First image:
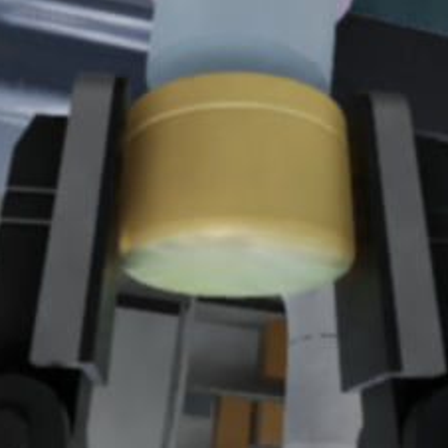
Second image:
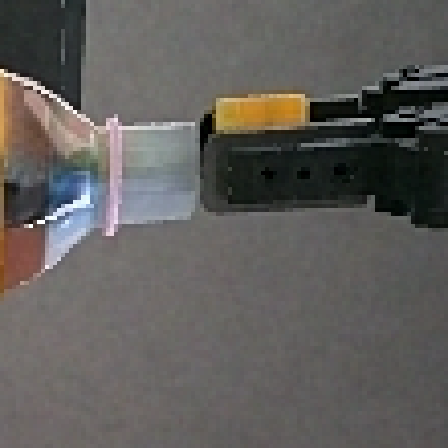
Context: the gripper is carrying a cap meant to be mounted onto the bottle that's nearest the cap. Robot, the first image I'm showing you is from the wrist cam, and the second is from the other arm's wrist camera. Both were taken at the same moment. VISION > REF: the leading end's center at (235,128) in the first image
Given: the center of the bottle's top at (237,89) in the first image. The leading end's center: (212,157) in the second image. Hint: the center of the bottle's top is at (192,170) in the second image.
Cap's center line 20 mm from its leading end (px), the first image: (234,262)
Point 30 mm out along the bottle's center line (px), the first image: (212,294)
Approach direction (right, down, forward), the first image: [0.10, -0.86, 0.51]
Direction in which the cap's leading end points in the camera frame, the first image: [0.00, -0.87, 0.48]
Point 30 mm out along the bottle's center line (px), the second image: (318,161)
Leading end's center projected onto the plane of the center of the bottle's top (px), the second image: (193,158)
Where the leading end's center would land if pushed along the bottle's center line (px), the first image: (238,101)
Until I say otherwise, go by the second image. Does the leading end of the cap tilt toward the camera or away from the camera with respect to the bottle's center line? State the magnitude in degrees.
Away, 6 deg
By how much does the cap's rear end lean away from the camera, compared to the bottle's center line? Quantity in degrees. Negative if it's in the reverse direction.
-6
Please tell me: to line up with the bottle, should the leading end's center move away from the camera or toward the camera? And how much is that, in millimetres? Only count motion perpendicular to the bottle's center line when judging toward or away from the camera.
Away, 1.2 mm
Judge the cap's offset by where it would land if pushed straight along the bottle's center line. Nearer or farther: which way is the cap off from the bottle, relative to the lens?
Nearer
